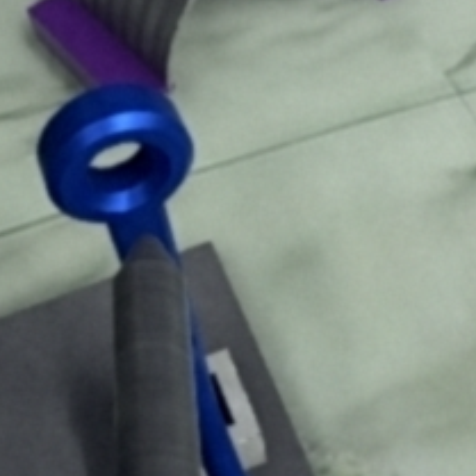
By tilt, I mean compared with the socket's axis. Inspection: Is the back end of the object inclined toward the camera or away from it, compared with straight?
The back end is inclined 8° toward the camera.

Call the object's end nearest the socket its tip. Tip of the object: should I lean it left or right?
Left.

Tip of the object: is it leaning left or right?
Right.
